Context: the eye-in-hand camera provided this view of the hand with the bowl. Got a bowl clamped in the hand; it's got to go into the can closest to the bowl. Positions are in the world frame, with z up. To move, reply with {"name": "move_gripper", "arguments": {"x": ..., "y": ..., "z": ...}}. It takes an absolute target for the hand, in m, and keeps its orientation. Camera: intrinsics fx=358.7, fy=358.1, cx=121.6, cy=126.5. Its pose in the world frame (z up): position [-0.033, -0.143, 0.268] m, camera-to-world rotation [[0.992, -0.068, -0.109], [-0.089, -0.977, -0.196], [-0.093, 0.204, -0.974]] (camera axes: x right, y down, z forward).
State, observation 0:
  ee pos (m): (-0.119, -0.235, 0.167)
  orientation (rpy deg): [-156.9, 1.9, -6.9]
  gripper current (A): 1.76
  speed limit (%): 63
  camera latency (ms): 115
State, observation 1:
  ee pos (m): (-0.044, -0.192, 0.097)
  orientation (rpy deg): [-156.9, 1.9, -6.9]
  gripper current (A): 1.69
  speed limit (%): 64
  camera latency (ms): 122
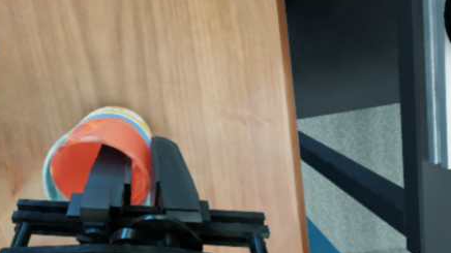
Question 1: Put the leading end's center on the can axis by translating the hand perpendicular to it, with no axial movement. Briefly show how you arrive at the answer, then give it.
Now at (-0.044, -0.192, 0.097)
Move by (-0.013, -0.026, 0.000)
x: -0.044 - 0.013 = -0.057
y: -0.192 - 0.026 = -0.218
z: 0.097 + 0.000 = 0.097
So: {"name": "move_gripper", "arguments": {"x": -0.057, "y": -0.218, "z": 0.097}}
